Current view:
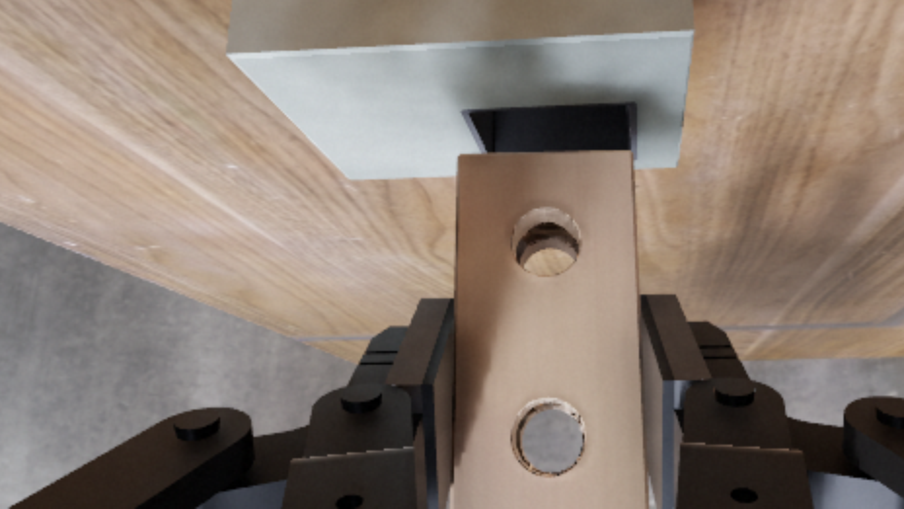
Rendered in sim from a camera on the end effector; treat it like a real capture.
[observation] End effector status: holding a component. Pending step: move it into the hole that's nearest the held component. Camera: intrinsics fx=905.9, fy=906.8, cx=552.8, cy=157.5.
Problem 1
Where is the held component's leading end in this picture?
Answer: (547, 177)

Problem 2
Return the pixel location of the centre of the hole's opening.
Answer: (555, 137)

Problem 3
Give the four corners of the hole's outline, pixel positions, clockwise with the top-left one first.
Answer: (467, 112), (629, 104), (631, 158), (492, 164)

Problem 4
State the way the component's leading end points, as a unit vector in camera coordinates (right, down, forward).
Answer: [-0.01, -0.95, 0.32]

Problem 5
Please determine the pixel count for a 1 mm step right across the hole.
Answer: 4.9

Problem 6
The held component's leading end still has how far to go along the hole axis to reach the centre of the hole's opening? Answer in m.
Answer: 0.0132 m

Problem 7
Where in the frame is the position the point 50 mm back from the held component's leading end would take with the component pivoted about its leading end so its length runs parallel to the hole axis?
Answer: (550, 465)

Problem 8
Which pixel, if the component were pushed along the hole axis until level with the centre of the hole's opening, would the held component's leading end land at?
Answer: (546, 110)

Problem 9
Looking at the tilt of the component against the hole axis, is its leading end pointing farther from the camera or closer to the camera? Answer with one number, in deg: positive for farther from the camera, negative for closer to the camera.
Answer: -1

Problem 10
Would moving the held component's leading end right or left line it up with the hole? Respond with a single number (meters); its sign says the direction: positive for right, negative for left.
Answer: 0.0016

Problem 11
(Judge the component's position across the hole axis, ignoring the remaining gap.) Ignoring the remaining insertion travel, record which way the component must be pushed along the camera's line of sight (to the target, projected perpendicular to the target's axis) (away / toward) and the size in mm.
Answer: Away, 14.4 mm

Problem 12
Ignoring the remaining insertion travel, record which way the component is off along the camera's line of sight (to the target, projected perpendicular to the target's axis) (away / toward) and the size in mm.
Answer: Toward, 14.4 mm

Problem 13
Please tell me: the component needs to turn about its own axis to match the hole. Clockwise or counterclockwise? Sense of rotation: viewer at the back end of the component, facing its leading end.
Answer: Counterclockwise

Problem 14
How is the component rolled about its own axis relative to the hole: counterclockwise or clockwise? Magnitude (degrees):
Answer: Clockwise, 4°

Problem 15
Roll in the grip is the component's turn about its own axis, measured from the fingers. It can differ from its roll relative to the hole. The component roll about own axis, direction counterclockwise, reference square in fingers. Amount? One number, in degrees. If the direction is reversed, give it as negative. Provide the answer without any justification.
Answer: 1

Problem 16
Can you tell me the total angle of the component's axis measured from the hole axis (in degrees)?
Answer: 1°
